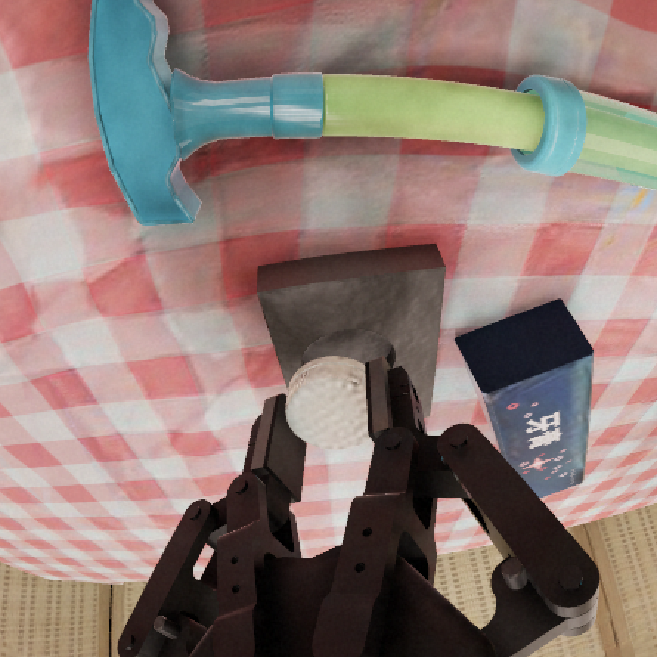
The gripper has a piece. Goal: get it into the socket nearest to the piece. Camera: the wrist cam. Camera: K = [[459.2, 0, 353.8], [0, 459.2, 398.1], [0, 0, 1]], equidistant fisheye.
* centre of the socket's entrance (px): (348, 362)
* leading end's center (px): (335, 394)
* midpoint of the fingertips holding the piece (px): (334, 405)
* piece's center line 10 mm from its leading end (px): (334, 411)
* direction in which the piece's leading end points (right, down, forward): [0.01, -0.66, 0.76]
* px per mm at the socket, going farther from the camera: 1.5
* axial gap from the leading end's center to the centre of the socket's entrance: 20 mm
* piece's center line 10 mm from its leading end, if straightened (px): (338, 416)
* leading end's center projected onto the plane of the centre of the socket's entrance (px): (330, 353)
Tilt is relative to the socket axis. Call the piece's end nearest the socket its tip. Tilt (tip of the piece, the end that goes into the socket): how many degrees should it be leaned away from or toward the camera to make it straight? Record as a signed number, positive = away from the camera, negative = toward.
-15°
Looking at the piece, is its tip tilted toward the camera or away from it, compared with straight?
away
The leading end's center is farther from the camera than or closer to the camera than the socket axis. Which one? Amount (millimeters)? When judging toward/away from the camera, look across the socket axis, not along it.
7 mm closer
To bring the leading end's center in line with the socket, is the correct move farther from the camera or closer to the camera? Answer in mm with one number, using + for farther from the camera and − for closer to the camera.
7
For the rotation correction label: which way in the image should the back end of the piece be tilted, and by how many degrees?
Right, 6°
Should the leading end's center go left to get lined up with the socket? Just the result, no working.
no
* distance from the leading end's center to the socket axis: 10 mm
